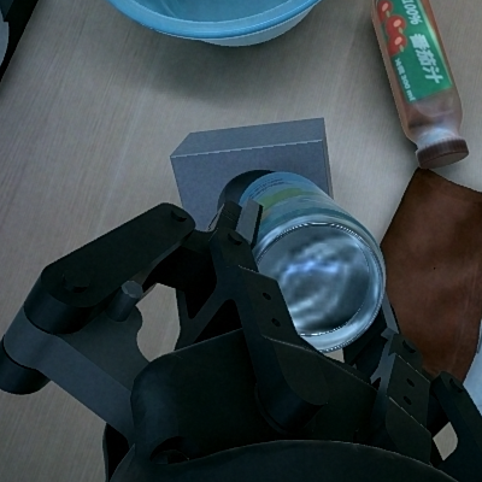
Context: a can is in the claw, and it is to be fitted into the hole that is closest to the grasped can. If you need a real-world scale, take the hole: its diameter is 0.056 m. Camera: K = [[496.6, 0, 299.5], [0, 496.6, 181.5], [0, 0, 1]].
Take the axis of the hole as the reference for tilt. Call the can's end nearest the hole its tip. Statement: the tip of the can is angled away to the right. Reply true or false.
false
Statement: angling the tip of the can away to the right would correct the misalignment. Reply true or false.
true
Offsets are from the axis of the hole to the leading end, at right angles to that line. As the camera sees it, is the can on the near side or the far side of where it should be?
the near side
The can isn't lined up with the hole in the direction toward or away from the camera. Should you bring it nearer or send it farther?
Farther
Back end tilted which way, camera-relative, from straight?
Toward the camera.
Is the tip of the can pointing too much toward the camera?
No
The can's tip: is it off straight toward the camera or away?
Away, by 18°.
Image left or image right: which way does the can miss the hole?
Image right
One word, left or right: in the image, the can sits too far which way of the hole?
right
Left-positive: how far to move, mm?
10.8 mm
